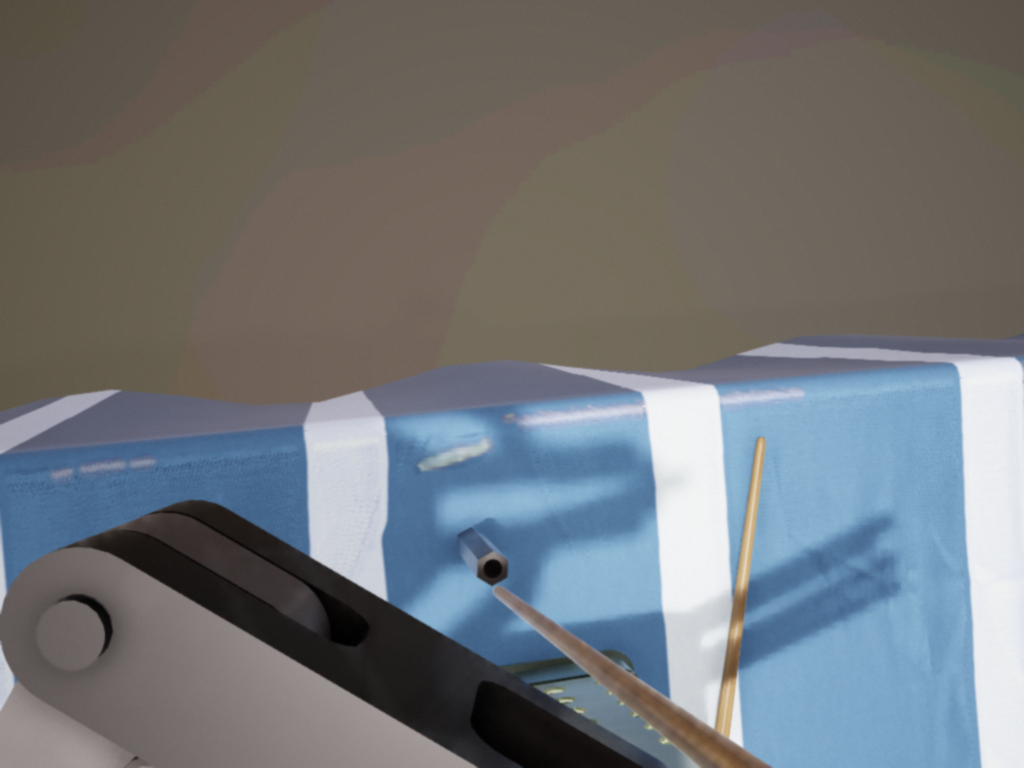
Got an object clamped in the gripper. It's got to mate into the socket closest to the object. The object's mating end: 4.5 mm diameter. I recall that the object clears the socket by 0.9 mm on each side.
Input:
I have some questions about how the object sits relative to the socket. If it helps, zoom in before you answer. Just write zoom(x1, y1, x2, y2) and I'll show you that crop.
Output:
zoom(460, 520, 560, 620)
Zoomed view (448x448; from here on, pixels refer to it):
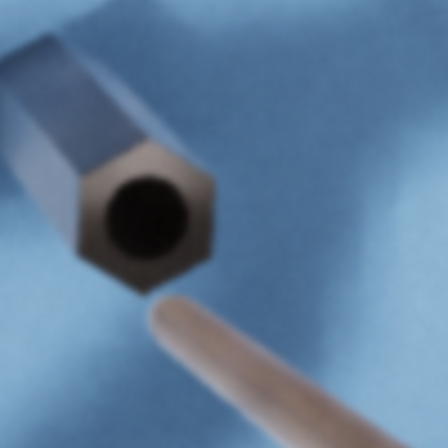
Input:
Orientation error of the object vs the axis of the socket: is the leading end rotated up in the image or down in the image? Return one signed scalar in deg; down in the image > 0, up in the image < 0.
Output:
0
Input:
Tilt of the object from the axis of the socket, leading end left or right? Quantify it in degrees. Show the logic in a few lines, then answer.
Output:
Leading end at (166, 315)
30 mm back along its center line: (289, 406)
If it were straight, that would be at (242, 411)
The difference has a component of 47.0 px right
At about 15.23 px/mm, that's 47.0 / 15.23 = 3.1 mm
Its back end leans asin(3.1 / 30) = 6° that way, so its leading end points left
Final answer: 6 deg left
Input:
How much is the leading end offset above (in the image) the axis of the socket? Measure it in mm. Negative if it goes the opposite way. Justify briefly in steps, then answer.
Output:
Leading end at (166, 315), socket at (146, 217)
Gap along the axis ≈ 13.1 mm
Pushed straight in, it lands at (137, 278)
Its miss has a component of 60.0 px down in the image
Scale that way ≈ 13.51 px/mm
Offset = 60.0 / 13.51 = 4.4 mm
Final answer: -4.4
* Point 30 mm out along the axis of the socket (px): (217, 301)
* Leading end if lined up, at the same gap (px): (176, 252)
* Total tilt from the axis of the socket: 6 deg
